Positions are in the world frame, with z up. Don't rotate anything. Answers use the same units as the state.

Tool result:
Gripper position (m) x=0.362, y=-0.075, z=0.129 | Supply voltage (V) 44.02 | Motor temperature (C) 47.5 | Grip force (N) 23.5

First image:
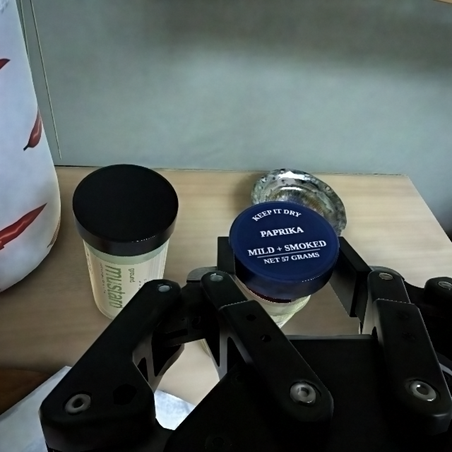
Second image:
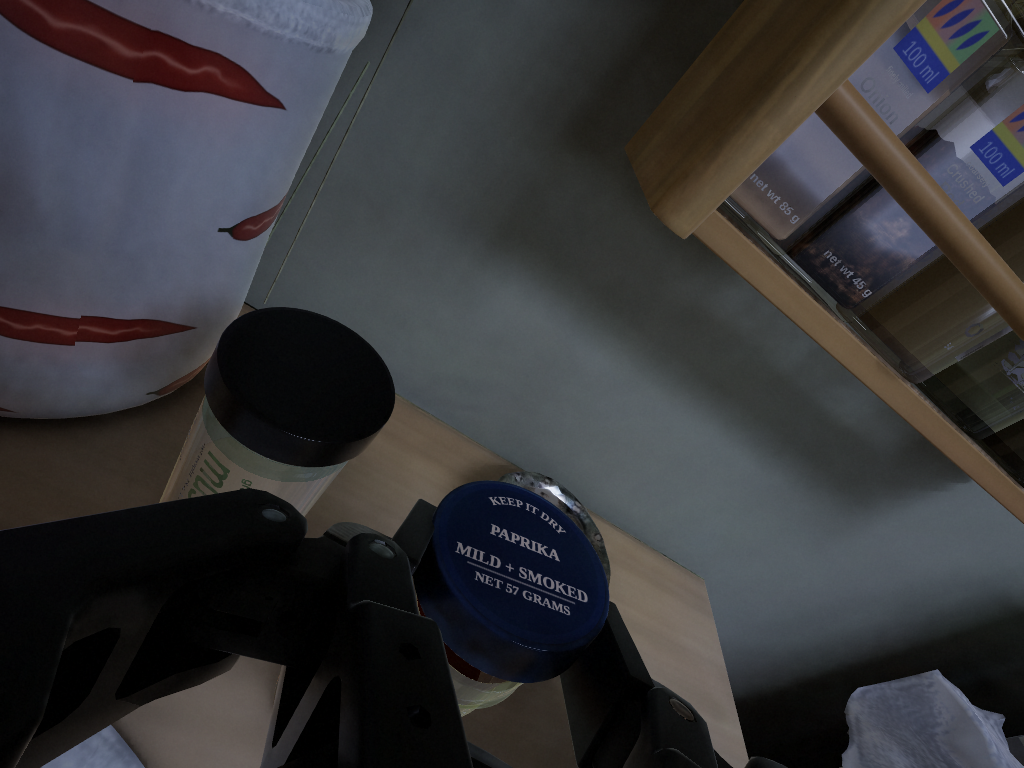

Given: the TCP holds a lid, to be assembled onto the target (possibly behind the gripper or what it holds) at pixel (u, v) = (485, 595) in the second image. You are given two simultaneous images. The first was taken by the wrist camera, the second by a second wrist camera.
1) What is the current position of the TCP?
x=0.362, y=-0.075, z=0.129
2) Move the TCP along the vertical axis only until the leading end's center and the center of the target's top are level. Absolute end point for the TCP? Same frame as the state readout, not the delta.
x=0.362, y=-0.075, z=0.121
